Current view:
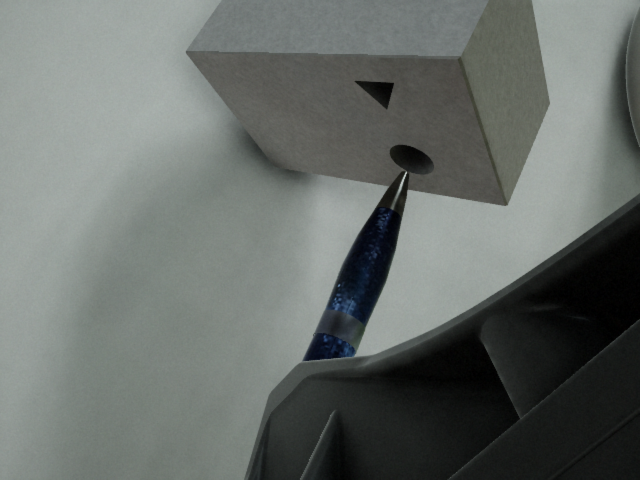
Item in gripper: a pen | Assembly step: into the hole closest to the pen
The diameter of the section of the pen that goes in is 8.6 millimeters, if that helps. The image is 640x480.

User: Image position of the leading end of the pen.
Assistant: (404, 174)
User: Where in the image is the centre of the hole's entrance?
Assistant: (411, 160)
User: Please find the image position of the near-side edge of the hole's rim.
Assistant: (417, 148)
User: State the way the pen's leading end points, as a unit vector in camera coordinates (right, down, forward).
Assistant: [0.38, -0.81, 0.45]
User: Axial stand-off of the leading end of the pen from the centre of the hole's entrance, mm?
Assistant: 4.5 mm
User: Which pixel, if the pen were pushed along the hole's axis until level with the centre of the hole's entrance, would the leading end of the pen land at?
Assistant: (411, 160)
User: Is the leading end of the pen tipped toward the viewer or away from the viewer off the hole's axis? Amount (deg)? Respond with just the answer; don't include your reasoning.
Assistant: 7.3 deg away
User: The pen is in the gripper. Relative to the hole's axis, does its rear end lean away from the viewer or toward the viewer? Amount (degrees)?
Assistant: 7.3 deg toward
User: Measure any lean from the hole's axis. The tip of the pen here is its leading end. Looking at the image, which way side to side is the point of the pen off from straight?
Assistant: Left
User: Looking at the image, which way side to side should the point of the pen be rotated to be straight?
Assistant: Right
